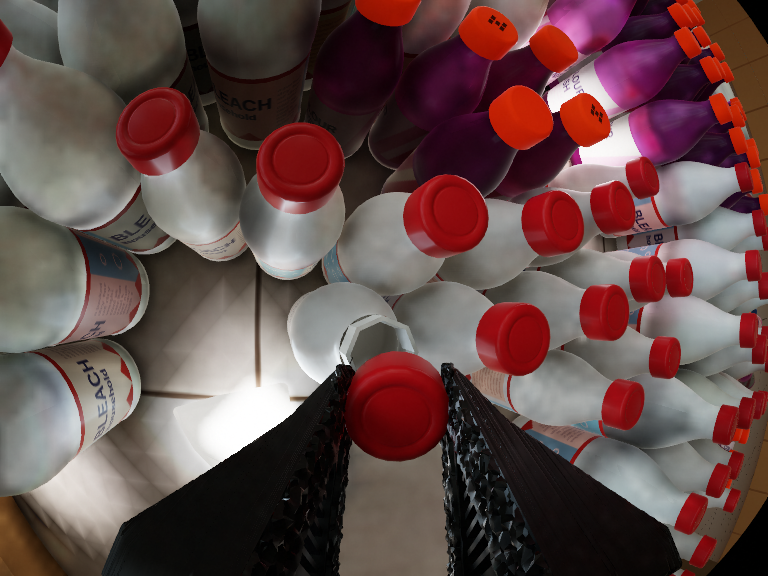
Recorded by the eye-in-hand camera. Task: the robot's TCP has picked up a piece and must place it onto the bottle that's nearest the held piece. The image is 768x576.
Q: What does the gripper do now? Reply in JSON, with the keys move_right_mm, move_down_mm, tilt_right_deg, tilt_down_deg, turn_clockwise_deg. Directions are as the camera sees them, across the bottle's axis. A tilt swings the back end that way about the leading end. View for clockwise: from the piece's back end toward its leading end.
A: {"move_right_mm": -1.6, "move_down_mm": -12.4, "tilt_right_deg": 20, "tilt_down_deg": -7, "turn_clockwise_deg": 0}
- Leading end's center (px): (396, 398)
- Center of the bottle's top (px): (383, 353)
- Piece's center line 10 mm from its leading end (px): (396, 412)
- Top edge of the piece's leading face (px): (397, 351)
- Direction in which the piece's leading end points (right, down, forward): [0.04, -0.06, 1.00]
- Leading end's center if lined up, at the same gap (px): (392, 357)
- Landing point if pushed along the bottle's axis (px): (388, 391)
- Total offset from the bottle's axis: 13 mm
